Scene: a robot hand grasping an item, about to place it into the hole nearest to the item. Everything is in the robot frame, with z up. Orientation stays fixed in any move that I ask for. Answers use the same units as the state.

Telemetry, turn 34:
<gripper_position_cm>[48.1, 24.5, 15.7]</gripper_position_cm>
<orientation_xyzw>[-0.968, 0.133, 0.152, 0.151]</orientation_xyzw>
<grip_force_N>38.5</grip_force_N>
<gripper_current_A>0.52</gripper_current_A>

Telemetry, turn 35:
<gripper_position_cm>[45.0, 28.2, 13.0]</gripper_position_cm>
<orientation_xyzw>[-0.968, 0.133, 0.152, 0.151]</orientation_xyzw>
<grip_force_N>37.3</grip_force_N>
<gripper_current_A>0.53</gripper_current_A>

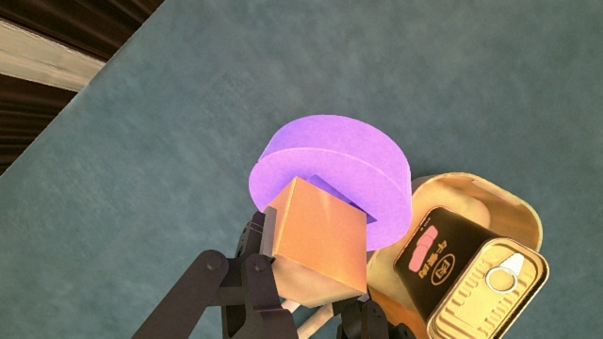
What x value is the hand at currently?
45.0
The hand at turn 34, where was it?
[48.1, 24.5, 15.7]
